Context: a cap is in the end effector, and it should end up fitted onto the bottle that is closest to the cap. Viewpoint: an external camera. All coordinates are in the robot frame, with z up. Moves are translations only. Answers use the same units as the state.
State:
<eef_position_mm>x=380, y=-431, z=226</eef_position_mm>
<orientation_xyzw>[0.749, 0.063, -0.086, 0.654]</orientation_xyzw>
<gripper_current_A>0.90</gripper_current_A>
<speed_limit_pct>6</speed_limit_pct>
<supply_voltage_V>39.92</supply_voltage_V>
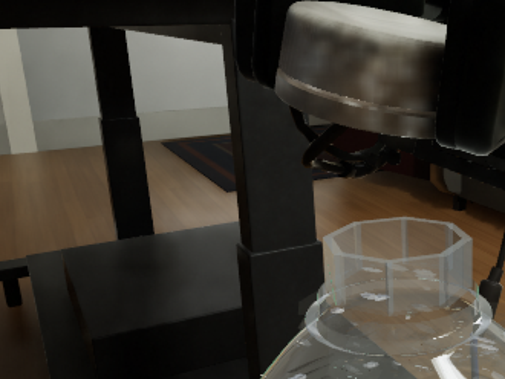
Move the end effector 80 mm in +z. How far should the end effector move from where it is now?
x=0, y=0, z=80
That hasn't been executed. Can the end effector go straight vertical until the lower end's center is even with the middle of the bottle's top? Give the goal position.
x=380, y=-431, z=205
